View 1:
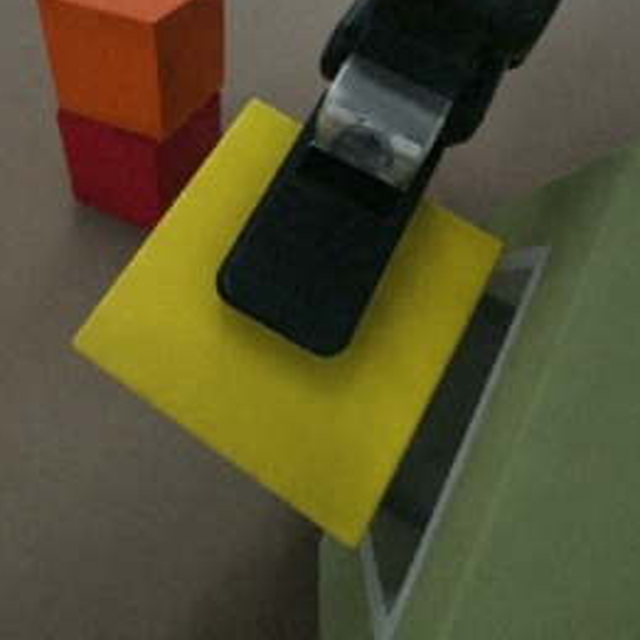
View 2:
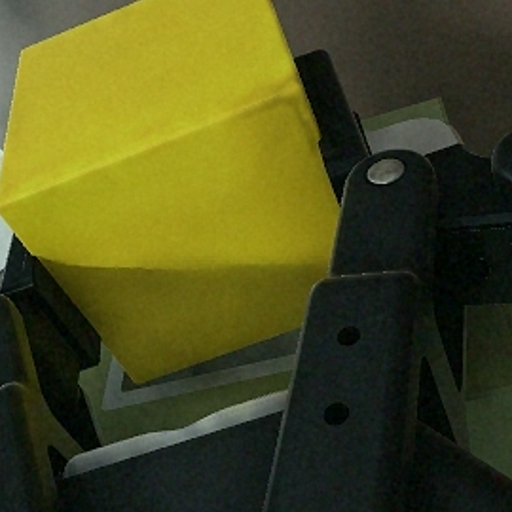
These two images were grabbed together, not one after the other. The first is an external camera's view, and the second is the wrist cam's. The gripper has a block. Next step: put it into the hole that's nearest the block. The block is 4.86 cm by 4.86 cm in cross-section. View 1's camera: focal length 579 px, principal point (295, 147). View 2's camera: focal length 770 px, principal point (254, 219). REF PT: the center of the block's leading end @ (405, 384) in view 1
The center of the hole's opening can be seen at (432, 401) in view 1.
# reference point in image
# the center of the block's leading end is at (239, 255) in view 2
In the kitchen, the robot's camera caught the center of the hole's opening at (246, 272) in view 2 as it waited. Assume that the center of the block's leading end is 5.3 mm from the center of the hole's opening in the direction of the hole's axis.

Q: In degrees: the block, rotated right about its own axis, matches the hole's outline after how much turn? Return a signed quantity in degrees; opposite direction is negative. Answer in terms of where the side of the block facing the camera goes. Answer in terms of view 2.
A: -9
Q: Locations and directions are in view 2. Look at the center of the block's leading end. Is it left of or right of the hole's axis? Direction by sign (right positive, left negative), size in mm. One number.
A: 0.4
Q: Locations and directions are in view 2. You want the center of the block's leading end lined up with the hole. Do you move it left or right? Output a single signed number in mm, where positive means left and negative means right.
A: 0.4
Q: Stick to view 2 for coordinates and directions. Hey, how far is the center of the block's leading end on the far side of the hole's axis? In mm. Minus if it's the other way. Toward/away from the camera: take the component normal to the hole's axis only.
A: -0.5
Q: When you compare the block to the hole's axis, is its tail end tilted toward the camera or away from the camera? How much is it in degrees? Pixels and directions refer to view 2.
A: Toward, 5 degrees
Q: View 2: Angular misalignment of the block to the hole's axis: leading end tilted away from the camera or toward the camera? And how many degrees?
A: Away, 5 degrees
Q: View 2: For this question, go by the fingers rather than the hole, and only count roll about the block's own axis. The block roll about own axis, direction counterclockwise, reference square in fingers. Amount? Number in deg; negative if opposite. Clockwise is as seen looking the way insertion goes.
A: 2
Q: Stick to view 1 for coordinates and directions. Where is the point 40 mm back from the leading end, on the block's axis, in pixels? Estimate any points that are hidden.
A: (225, 266)
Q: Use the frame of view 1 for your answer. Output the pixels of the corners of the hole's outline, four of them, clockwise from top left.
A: (456, 278), (535, 266), (388, 621), (361, 493)
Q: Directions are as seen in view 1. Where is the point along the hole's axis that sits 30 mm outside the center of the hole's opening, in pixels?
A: (285, 321)
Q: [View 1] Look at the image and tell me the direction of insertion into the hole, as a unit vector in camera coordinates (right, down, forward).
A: [0.89, 0.44, -0.15]
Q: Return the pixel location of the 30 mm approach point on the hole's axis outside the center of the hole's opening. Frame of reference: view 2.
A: (190, 162)
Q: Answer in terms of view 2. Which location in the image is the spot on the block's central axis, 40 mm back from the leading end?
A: (159, 104)
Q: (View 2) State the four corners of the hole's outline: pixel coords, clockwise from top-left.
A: (153, 226), (353, 170), (374, 335), (119, 393)
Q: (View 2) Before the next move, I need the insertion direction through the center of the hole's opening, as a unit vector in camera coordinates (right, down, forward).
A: [0.35, 0.73, 0.58]
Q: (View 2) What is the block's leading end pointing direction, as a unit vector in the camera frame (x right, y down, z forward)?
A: [0.34, 0.68, 0.65]
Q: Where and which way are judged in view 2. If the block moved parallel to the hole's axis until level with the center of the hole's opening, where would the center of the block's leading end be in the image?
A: (248, 273)
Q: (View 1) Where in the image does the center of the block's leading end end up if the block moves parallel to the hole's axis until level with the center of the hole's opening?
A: (432, 398)
